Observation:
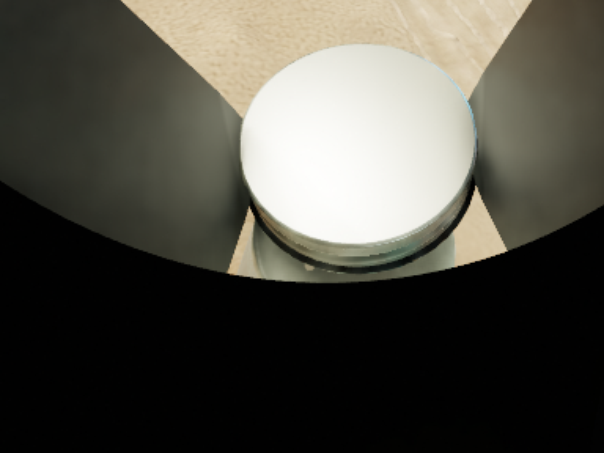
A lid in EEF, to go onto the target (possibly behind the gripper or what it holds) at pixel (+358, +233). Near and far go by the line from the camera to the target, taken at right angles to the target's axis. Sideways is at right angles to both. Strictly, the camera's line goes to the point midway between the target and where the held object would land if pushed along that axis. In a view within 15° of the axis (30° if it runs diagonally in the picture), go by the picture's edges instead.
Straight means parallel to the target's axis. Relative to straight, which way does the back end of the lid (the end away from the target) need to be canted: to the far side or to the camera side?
Far side

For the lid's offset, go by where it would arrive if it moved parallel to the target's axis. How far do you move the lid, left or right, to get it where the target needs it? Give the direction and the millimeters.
5.4 mm right

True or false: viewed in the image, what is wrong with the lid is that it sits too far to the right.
False

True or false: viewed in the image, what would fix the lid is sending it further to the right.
True

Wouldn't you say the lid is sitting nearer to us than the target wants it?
No

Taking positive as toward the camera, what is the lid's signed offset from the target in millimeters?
-10.5 mm

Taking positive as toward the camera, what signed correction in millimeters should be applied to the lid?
+10.5 mm

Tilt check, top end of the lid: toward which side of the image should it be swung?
Right
